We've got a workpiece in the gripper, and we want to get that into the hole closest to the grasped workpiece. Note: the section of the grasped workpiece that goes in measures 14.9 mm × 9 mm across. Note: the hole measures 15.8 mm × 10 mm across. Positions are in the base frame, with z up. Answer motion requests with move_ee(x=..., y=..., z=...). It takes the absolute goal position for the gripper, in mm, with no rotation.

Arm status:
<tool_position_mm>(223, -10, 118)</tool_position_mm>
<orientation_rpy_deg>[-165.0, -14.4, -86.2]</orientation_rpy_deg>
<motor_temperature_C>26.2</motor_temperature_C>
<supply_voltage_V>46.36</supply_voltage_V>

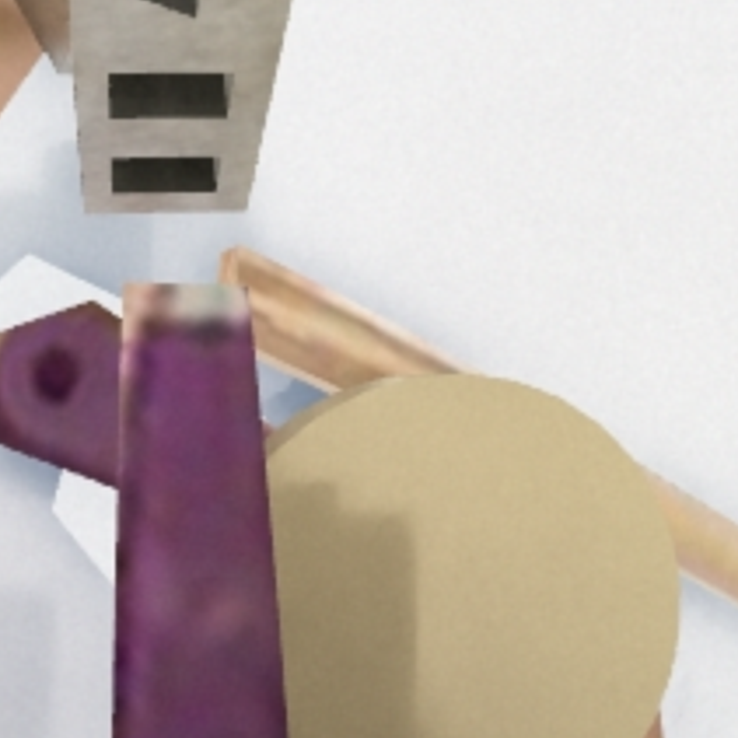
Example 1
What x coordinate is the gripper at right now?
223

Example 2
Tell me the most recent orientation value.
[-165.0, -14.4, -86.2]

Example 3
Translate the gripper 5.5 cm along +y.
move_ee(x=223, y=45, z=118)
